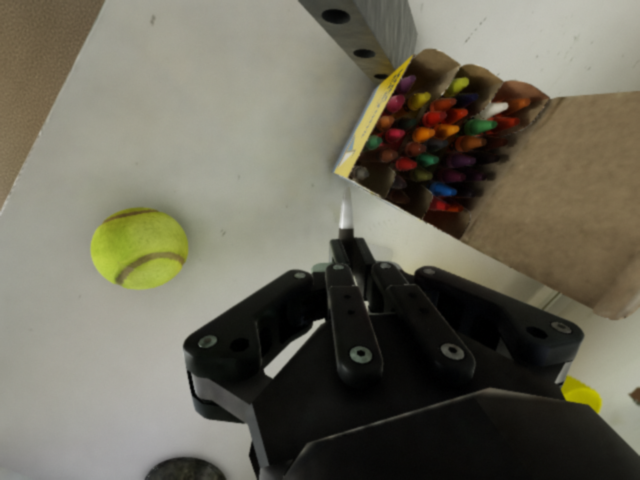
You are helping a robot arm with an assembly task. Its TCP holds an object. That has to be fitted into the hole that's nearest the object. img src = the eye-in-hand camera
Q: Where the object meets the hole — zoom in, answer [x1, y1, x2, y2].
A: [220, 0, 510, 290]
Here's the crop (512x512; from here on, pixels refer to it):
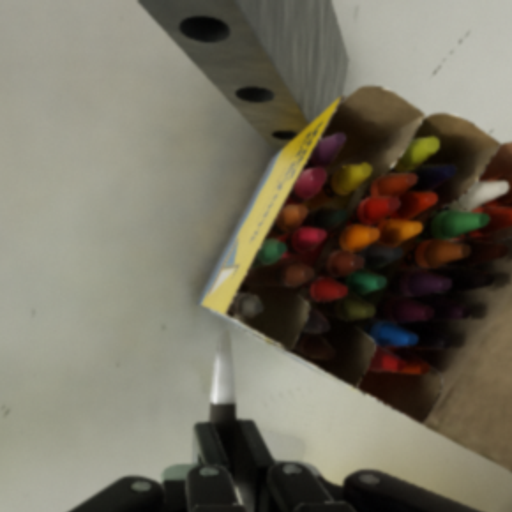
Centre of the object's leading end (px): (224, 330)
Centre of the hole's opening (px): (255, 94)
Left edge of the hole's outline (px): (234, 93)
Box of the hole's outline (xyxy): [235, 86, 275, 102]
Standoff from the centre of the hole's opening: 72.5 mm
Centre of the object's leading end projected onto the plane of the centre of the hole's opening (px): (255, 88)

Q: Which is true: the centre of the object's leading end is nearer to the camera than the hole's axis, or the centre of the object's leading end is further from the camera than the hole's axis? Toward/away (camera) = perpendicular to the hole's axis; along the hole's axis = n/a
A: Nearer

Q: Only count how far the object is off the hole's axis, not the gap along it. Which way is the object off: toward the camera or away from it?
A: Toward the camera, 5.1 mm.

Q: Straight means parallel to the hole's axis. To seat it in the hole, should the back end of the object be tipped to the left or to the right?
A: left

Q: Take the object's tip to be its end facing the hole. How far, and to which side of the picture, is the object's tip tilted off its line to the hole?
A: 6.5° to the left

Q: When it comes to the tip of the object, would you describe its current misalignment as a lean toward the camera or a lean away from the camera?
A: Away

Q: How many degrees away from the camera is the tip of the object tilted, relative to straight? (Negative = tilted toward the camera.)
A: 6.7°
